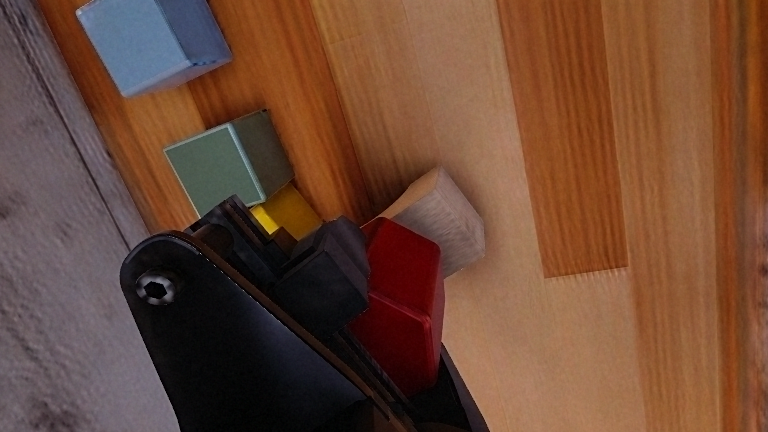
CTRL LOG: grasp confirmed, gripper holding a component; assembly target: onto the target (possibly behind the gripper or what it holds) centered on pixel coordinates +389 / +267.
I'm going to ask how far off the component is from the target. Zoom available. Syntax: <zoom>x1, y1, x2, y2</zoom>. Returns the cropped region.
<zoom>260, 100, 580, 420</zoom>
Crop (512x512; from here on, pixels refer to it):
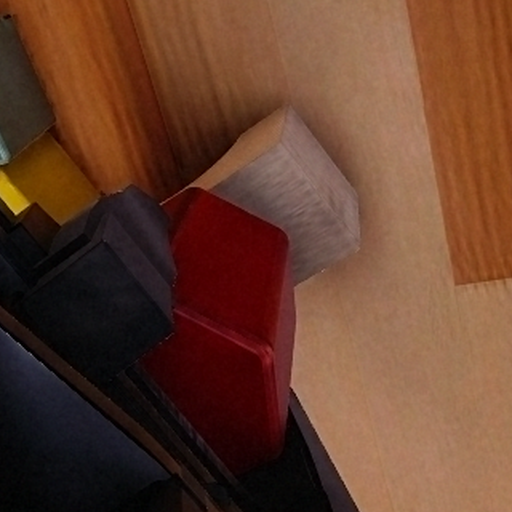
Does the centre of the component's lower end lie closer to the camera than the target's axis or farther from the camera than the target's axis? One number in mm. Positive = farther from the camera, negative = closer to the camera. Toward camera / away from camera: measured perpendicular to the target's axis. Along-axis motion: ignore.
-1.9
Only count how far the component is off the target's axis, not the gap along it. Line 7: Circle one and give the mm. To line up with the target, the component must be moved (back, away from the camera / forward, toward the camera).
Back, away from the camera, 1.9 mm
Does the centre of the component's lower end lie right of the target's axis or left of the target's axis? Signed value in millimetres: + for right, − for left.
0.0
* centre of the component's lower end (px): x=202, y=278
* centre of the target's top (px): x=206, y=267
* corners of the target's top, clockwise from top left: x=66, y=283, x=279, y=140, x=362, y=249, x=145, y=372
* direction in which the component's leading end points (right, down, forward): [0.18, -0.37, 0.91]
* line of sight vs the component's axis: 31 degrees
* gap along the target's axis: 7.7 mm
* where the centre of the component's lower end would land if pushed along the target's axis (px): x=209, y=260
